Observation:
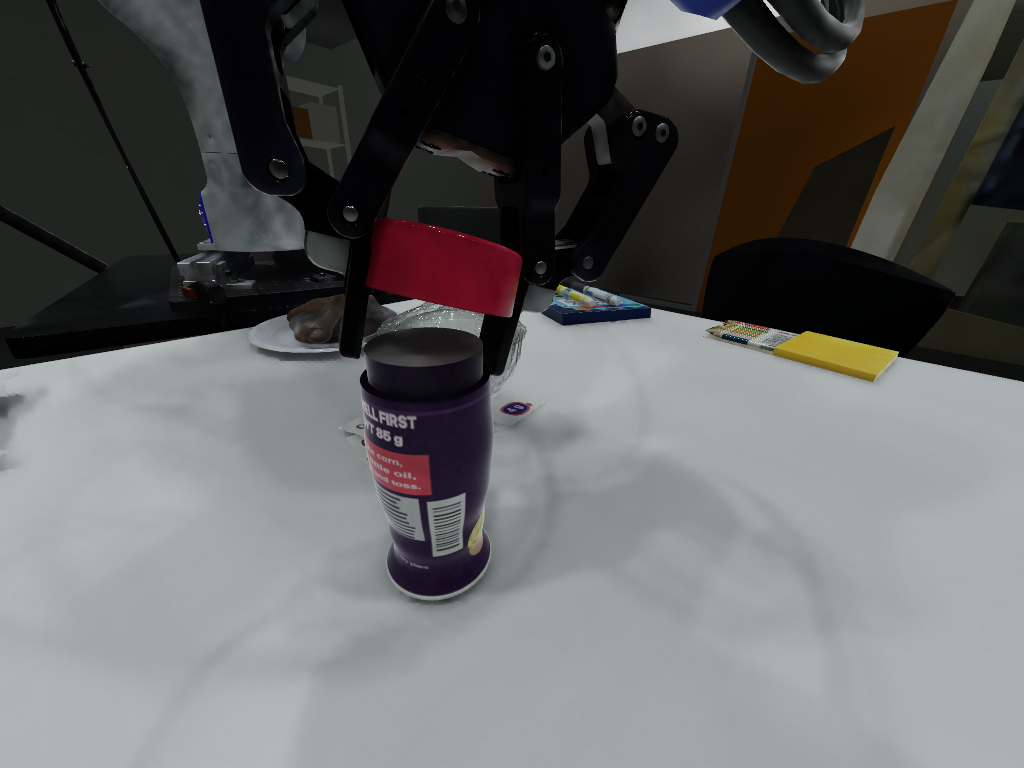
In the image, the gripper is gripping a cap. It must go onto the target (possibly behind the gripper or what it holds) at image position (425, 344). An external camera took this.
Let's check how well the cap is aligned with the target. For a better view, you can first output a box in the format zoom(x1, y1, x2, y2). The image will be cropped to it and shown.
zoom(330, 140, 620, 430)
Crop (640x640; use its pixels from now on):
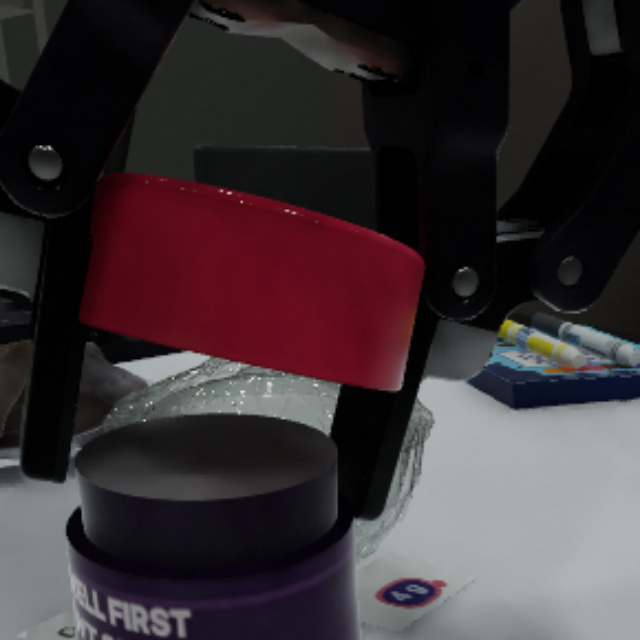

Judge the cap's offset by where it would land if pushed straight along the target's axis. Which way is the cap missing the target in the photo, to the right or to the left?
It's missing it to the right.

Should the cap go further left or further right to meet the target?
left

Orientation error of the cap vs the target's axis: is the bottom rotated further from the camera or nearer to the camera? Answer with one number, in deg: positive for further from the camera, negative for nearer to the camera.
-10

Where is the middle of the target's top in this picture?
x=209, y=450

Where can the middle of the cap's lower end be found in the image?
x=244, y=355

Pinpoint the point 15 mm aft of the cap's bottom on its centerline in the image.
x=262, y=258

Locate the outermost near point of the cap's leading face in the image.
x=258, y=367

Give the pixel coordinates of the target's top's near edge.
x=209, y=500

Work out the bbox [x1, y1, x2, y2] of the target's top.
[75, 413, 338, 500]

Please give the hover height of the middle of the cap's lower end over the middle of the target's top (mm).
15.6 mm

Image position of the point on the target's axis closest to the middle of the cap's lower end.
x=203, y=356

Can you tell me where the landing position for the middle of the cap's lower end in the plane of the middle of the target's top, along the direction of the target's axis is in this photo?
x=249, y=449

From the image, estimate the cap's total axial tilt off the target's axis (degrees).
17°
